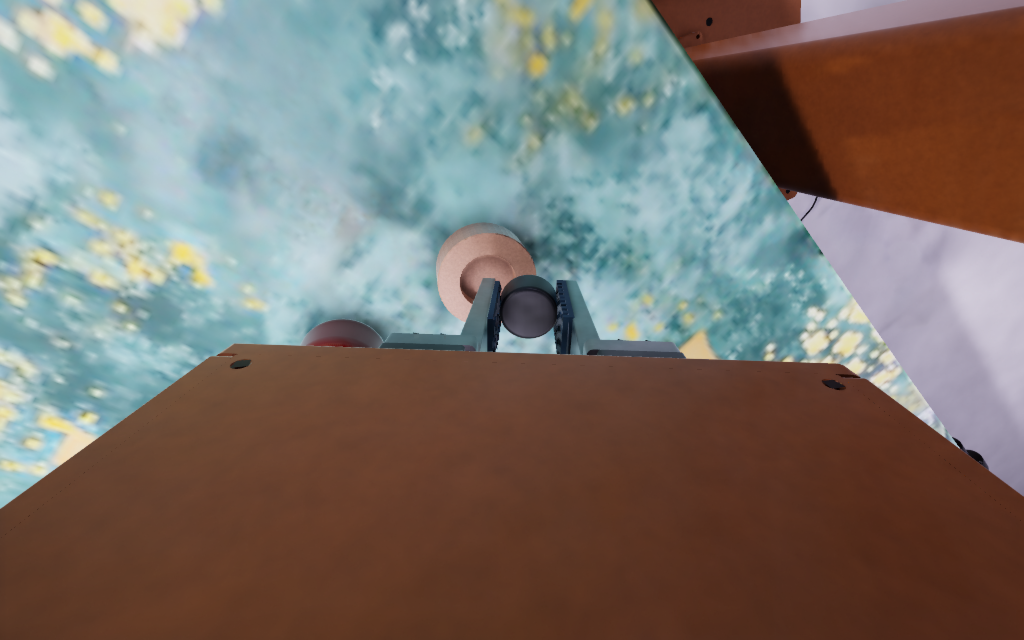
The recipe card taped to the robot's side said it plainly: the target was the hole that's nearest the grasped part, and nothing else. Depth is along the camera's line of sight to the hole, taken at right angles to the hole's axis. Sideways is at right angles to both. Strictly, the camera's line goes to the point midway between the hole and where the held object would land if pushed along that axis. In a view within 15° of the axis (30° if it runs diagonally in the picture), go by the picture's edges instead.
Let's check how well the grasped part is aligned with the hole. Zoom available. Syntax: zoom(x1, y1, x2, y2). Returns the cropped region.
zoom(400, 190, 600, 390)
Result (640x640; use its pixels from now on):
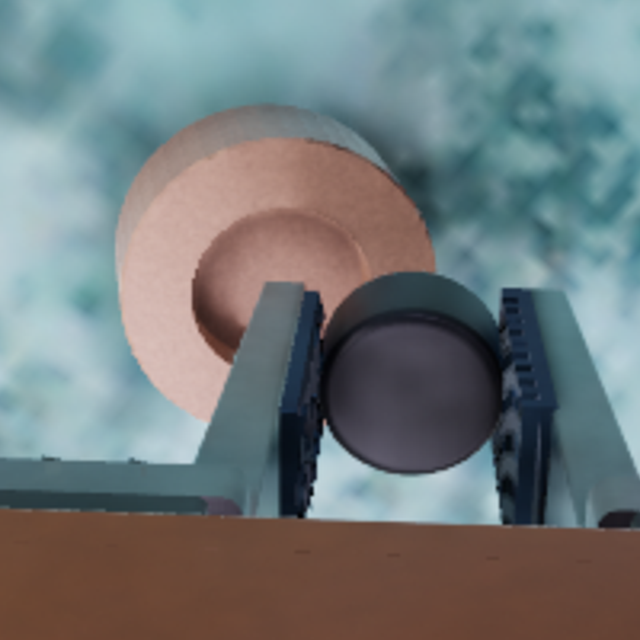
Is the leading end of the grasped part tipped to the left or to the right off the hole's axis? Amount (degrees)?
right, 12.9°
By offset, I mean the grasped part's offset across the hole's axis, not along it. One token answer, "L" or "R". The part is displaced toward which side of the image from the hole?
R
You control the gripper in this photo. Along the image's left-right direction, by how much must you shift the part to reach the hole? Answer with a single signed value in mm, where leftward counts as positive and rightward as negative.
+13.7 mm
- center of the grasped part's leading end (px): [411, 354]
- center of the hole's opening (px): [282, 295]
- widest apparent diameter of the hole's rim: 182 px
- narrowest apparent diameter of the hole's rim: 167 px
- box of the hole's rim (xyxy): [191, 208, 371, 377]
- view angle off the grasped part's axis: 25.5°
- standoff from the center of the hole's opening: 27.7 mm
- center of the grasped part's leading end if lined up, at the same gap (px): [311, 367]
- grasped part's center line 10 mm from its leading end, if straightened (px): [428, 384]
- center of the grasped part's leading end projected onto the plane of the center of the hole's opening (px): [372, 284]
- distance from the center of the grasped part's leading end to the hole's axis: 14.7 mm
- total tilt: 13.6°
